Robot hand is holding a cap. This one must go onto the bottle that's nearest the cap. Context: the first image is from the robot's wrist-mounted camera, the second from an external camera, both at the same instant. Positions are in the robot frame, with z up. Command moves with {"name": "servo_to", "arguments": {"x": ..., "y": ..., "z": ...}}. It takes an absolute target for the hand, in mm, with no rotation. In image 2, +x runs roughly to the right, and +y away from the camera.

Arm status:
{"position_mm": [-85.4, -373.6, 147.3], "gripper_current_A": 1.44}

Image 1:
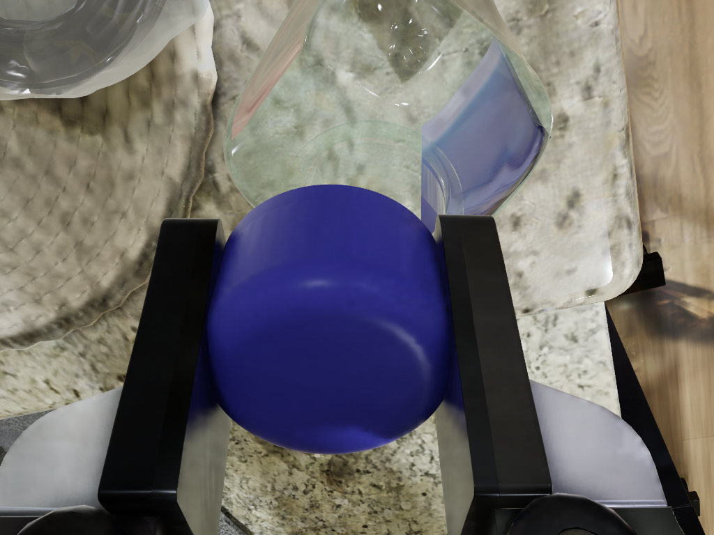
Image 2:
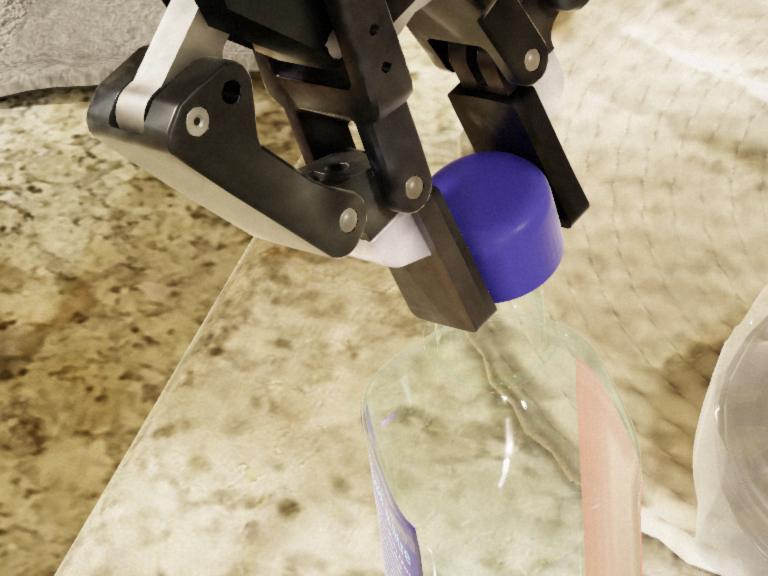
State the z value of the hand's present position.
147.3

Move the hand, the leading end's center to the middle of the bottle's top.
{"name": "servo_to", "arguments": {"x": -88.1, "y": -376.3, "z": 137.9}}

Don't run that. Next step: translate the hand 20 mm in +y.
{"name": "servo_to", "arguments": {"x": -85.4, "y": -353.6, "z": 147.3}}
